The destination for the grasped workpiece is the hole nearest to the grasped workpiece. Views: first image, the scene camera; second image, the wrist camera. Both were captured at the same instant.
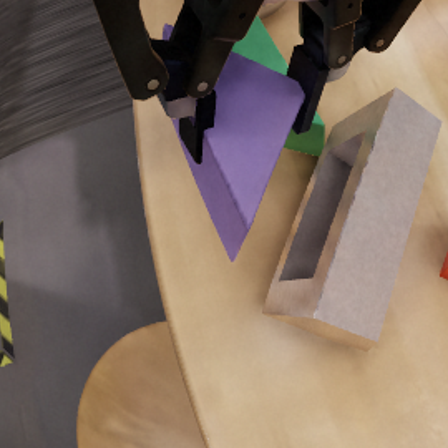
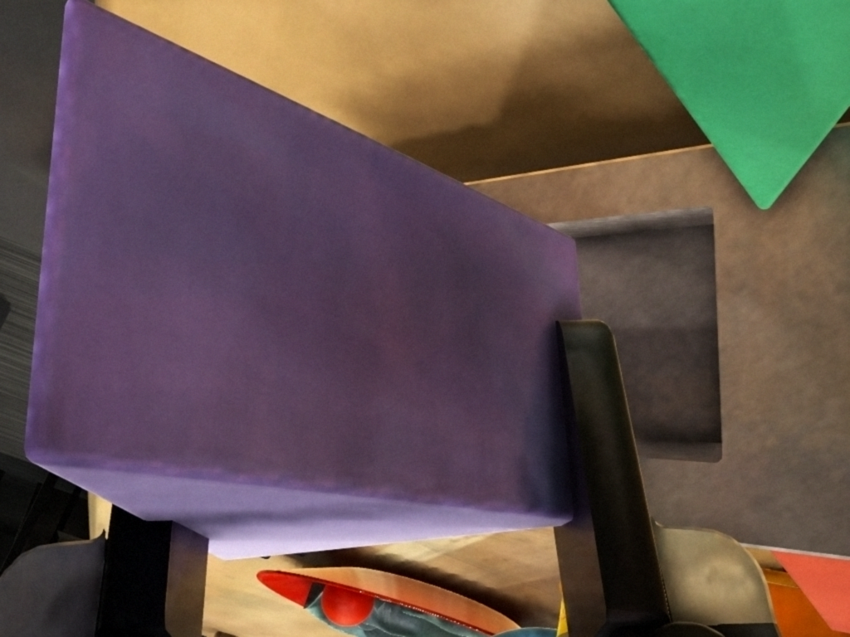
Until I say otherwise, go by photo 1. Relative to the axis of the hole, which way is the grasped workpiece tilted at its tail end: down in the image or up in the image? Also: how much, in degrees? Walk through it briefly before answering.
Leading end at (270, 172)
50 mm back along its center line: (167, 126)
If it were straight, that would be at (169, 116)
The difference has a component of 10.4 px down in the image
At about 2.45 px/mm, that's 10.4 / 2.45 = 4.2 mm
Its tail end leans asin(4.2 / 50) = 5° that way, so its leading end points up in the image
So: 5° down
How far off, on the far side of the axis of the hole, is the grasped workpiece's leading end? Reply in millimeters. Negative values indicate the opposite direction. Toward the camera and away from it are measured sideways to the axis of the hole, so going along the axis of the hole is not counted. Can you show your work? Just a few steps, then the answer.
Photo 1: leading end at (270, 172), hole at (320, 205)
Photo 2: leading end at (381, 417), hole at (514, 338)
Let g be the gap along the axis, d the offset away from photo 1's camera, and s the offset downward in photo 1
s ≈ -2.4 mm
In photo 1 it looks 26.2 mm out along the axis: 0.94 g + 0.35 d = 26.2
In photo 2 it looks 11.6 mm across the axis (down is positive): -0.93 d - 0.38 s = 11.6
Solving: g = 32.2 mm, d = -11.5 mm
So: -11.5
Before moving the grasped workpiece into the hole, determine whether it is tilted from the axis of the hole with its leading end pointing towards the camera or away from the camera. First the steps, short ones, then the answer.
If it were straight, the grasped workpiece would be seen about 77° from end-on
It's seen about 88° from end-on
Its tail end leans 88 - 77 = 11° away from the camera, so its leading end points towards the camera
So: Towards
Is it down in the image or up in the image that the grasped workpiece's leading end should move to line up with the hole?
Down
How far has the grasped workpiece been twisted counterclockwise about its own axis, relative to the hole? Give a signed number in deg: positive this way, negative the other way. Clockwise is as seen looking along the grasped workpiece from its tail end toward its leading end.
11
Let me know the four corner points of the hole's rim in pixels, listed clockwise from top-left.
(327, 151), (367, 129), (313, 278), (278, 281)
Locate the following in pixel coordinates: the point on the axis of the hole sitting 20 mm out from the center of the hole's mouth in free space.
(285, 186)
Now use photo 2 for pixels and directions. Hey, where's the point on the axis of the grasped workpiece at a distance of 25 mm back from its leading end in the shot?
(253, 393)
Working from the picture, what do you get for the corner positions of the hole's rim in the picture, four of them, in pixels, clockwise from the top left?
(359, 245), (714, 204), (722, 463), (364, 438)
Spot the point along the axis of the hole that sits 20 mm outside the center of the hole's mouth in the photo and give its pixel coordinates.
(441, 340)
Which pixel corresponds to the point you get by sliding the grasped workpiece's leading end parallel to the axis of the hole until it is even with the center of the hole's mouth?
(506, 403)
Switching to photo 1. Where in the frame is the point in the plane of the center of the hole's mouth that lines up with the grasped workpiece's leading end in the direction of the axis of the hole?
(330, 205)
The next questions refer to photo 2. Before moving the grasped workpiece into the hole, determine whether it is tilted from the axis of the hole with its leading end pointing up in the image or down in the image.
Down
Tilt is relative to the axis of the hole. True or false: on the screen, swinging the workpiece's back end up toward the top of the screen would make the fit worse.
True
